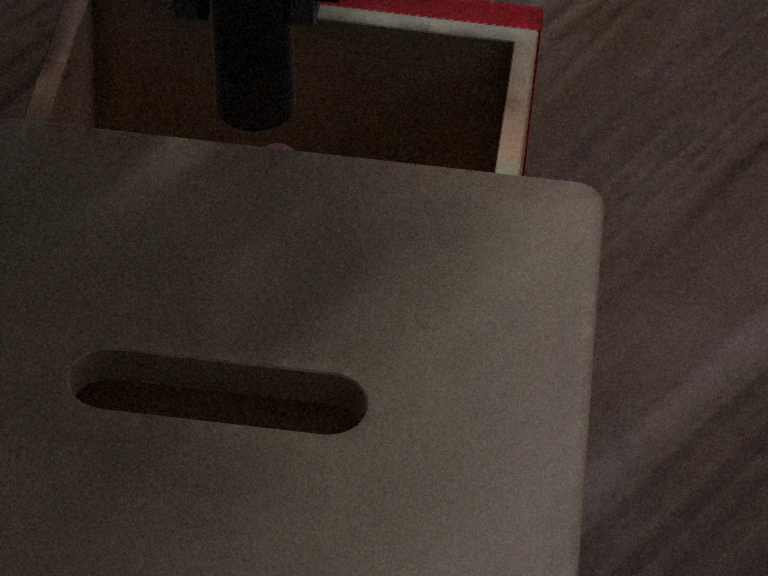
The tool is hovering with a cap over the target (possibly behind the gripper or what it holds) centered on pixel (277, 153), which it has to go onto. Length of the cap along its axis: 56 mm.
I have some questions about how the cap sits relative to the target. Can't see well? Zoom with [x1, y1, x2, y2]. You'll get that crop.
[140, 0, 350, 210]
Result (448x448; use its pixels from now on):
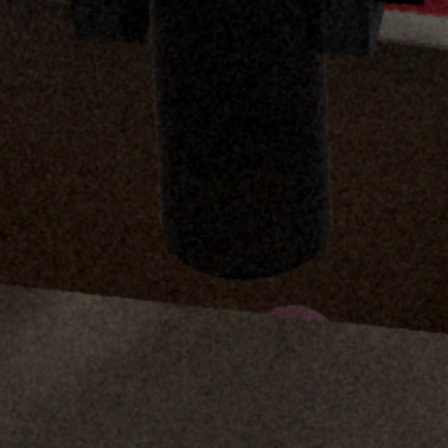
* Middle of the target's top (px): (293, 328)
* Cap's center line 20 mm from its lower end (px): (239, 80)
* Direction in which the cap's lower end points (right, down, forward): [0.00, 0.71, 0.71]
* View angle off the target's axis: 48°
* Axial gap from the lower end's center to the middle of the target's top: 15.2 mm
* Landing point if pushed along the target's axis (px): (243, 327)
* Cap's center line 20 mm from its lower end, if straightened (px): (251, 80)
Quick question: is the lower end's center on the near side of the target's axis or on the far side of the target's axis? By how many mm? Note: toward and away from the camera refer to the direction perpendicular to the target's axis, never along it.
0.2 mm to the near side
